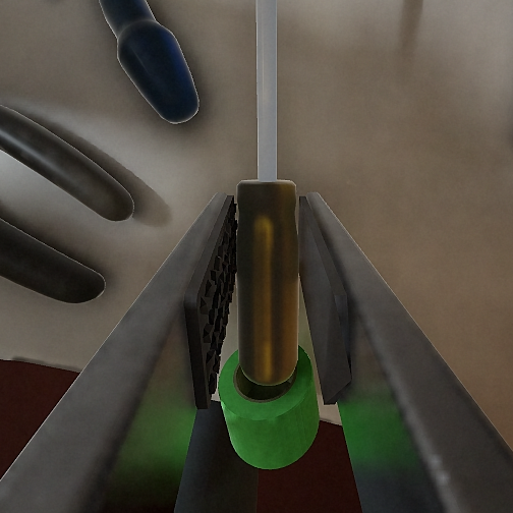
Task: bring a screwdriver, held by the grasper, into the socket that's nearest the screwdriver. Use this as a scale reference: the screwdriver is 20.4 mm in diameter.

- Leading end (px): (268, 368)
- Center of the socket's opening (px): (265, 371)
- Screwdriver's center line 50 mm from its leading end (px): (266, 228)
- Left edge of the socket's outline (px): (235, 380)
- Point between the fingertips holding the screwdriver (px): (267, 229)
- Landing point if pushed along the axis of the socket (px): (269, 376)
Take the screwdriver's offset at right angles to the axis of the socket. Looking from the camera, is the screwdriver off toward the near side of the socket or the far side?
Near side
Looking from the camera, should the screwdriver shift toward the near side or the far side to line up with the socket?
Far side
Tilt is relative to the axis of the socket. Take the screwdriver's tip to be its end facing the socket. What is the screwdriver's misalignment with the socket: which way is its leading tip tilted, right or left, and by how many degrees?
Left, 9 degrees
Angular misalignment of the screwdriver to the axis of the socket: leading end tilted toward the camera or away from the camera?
Toward
